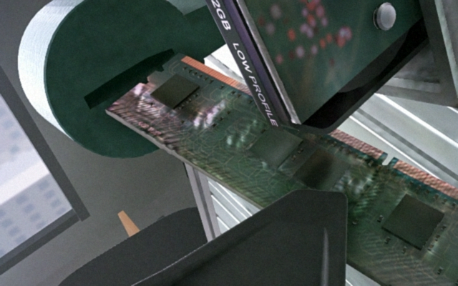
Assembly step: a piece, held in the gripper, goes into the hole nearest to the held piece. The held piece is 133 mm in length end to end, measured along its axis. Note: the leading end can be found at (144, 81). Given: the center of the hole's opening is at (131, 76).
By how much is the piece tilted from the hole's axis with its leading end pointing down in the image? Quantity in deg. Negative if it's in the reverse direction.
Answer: -10
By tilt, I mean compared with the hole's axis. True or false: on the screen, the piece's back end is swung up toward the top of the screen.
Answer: False
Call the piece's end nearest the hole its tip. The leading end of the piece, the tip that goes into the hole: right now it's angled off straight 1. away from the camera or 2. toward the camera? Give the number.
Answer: 2
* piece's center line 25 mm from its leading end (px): (206, 115)
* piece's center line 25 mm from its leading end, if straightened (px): (181, 92)
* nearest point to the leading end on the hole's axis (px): (144, 80)
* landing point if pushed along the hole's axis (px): (130, 77)
